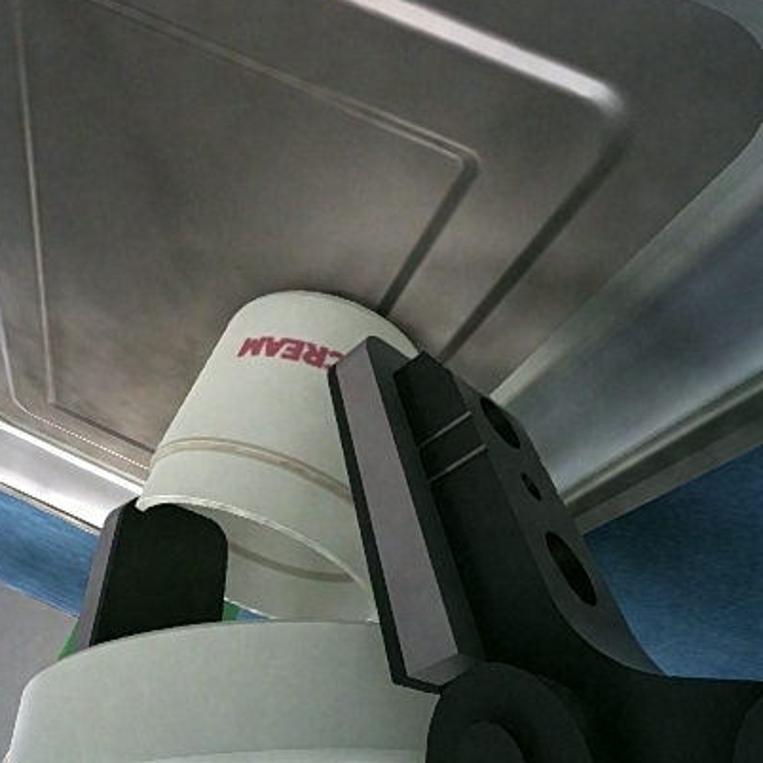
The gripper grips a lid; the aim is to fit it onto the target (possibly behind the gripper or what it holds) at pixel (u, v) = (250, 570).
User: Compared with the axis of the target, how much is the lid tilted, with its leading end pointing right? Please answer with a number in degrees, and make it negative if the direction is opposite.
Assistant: -21
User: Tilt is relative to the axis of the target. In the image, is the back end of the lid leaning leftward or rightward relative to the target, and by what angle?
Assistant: Rightward, 21°
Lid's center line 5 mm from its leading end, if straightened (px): (250, 752)
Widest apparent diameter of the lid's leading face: 476 px
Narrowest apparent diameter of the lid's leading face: 131 px
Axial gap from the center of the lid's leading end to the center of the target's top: 19.8 mm
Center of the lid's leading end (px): (266, 700)
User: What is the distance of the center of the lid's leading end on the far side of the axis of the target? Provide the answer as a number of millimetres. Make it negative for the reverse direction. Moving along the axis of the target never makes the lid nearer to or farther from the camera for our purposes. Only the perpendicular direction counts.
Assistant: -24.2
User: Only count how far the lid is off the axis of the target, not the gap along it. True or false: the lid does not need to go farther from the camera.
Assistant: False
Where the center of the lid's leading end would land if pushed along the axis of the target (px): (315, 535)
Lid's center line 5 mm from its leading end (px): (267, 755)
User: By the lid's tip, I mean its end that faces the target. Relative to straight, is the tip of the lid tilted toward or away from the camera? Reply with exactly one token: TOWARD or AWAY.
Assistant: AWAY
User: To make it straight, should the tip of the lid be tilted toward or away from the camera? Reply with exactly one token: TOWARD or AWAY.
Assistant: TOWARD
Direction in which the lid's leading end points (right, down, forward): [-0.04, -0.67, 0.74]
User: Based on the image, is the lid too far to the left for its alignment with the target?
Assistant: No
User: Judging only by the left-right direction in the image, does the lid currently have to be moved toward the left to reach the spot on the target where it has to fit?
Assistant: Yes
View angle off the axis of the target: 73°
